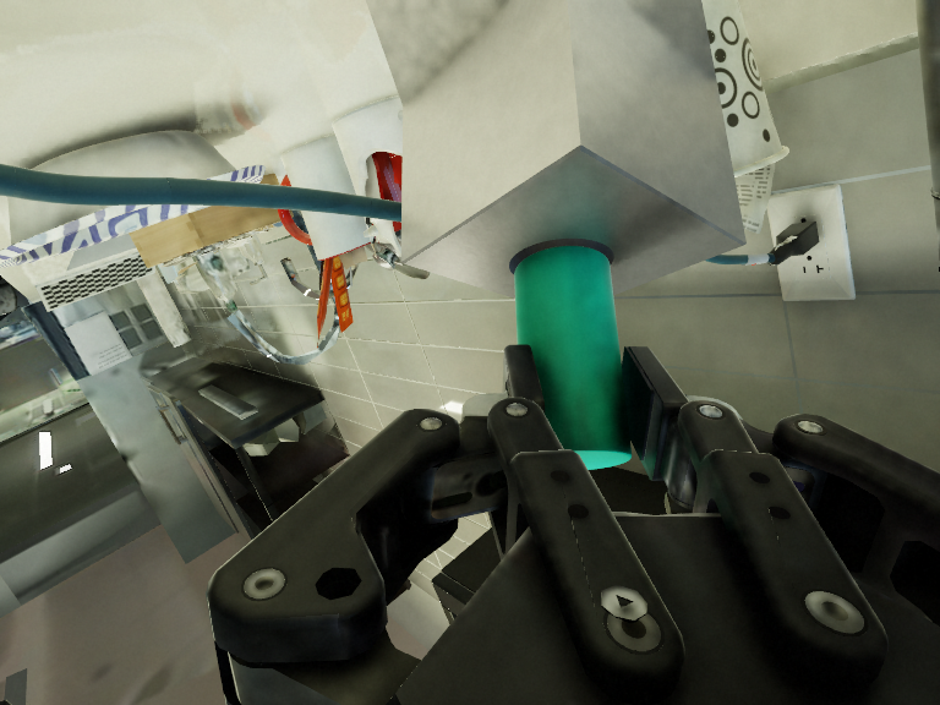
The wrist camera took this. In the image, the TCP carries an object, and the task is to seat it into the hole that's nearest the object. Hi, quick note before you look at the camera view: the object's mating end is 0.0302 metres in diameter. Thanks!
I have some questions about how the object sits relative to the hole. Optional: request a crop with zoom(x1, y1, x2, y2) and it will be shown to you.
zoom(340, 170, 660, 490)
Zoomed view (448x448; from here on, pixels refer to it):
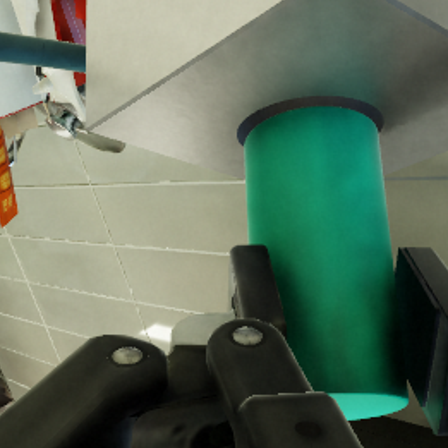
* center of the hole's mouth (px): (309, 130)
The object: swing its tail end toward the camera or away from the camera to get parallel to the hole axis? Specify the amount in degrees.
5° away
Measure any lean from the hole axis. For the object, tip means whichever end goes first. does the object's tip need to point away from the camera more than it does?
no
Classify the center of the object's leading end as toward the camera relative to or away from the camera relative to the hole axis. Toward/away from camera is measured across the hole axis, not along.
away
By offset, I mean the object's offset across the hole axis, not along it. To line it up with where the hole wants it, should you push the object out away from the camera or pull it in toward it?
Pull in
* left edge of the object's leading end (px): (243, 147)
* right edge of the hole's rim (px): (383, 123)
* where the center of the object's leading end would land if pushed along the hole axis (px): (309, 134)
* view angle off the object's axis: 61°
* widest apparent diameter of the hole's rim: 148 px
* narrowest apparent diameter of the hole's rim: 63 px
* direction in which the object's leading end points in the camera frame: [-0.02, -0.93, 0.37]
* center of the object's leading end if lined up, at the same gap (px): (309, 135)
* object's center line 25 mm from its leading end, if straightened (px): (318, 244)
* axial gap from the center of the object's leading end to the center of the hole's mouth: 1.3 mm
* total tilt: 5°
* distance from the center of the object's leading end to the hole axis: 2.3 mm
